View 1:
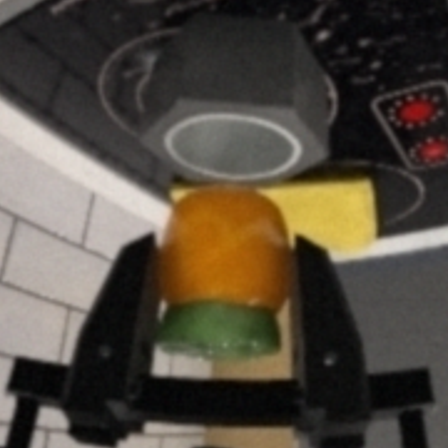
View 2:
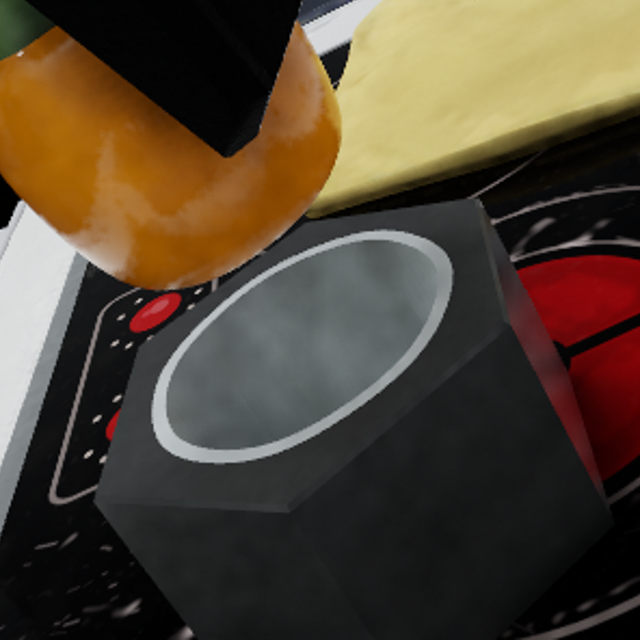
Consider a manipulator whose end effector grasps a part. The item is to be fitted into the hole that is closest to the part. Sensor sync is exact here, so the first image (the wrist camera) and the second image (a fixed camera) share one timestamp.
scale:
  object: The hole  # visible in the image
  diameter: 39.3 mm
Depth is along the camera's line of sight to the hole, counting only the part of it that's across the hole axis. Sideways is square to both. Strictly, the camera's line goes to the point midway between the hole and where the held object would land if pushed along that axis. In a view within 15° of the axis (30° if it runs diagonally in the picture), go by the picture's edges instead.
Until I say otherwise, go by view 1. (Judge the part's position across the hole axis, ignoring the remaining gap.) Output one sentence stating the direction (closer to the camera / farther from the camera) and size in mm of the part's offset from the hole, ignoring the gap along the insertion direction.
The part is 2.9 mm farther from the camera.
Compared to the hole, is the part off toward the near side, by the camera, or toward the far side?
Toward the far side, 2.9 mm.
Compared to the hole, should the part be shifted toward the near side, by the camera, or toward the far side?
Toward the near side, 2.9 mm.
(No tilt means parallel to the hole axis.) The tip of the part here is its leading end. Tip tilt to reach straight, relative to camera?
5° toward the camera.
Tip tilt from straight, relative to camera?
5° away from the camera.
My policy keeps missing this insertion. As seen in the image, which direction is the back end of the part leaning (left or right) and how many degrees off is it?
Right, 2 degrees
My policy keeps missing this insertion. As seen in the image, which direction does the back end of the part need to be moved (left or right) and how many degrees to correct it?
Left, 2 degrees
